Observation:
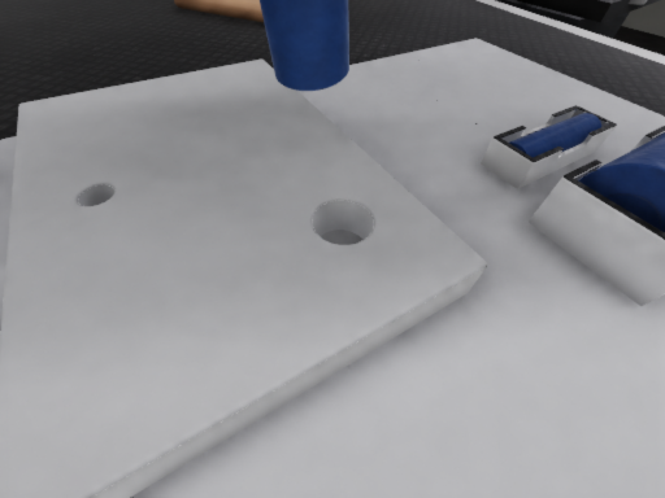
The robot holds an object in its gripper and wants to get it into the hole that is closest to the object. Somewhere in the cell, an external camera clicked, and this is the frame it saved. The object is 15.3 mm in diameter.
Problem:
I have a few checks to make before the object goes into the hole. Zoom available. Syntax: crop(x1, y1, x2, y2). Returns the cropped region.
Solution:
crop(100, 0, 470, 370)
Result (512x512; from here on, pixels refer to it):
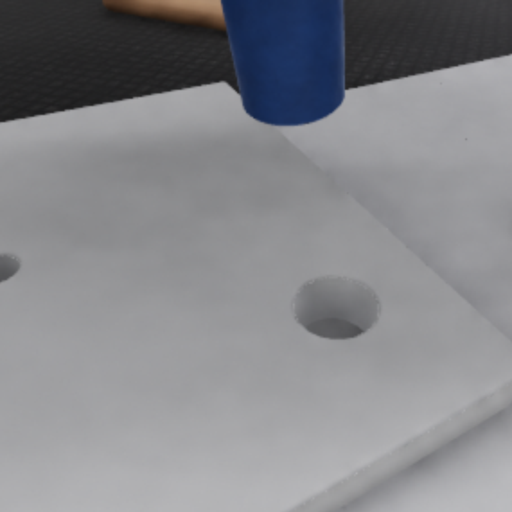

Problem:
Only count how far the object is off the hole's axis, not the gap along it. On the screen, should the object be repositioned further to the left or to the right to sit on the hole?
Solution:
It should be repositioned further to the right.

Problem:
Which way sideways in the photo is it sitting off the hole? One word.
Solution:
left

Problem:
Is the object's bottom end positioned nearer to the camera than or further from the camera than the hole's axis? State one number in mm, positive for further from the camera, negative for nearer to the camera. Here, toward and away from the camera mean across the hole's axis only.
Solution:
8.4

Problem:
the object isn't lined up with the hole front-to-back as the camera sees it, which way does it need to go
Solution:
forward, toward the camera

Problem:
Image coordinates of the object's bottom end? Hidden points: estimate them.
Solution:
(293, 100)

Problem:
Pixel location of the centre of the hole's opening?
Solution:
(336, 304)

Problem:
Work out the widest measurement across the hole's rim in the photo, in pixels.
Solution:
86 px

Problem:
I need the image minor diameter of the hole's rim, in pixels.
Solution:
62 px

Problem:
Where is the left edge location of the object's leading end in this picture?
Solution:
(243, 103)

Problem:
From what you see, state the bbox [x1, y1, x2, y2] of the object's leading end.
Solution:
[243, 76, 344, 128]

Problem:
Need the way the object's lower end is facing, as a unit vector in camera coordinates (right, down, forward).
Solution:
[0.06, 0.56, 0.83]

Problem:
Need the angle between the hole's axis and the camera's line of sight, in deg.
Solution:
44°

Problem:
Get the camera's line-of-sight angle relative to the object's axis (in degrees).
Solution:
64°

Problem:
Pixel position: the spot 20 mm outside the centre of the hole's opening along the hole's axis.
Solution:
(342, 219)

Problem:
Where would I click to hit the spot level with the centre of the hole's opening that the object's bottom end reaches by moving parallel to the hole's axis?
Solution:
(297, 275)

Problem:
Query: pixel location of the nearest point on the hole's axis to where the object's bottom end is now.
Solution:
(349, 127)

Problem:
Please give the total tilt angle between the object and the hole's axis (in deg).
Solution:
7°
